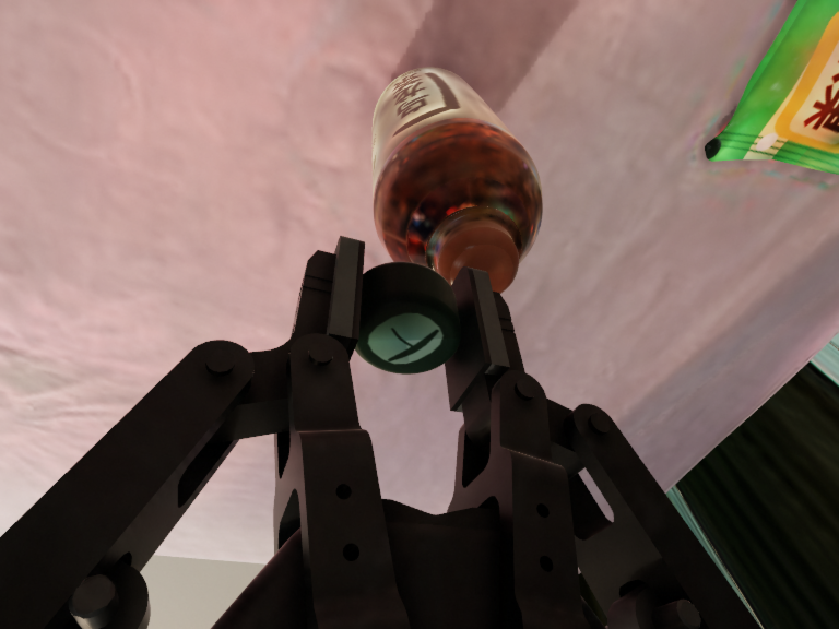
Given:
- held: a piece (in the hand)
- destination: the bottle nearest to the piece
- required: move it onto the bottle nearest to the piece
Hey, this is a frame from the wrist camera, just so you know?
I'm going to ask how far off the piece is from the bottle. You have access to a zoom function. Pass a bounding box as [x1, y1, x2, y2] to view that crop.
[250, 110, 620, 480]
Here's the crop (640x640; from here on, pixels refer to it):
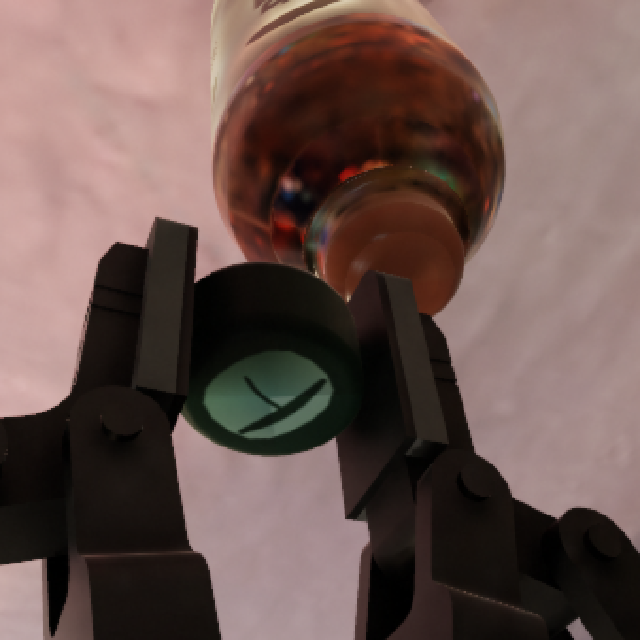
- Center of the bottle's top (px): x=401, y=283
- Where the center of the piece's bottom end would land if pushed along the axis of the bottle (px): x=258, y=291
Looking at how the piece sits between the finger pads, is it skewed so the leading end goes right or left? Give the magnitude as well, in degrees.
0.6° right
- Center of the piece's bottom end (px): x=263, y=329
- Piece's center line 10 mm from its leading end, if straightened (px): x=268, y=364
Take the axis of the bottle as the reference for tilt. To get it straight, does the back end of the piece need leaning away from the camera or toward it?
Toward the camera
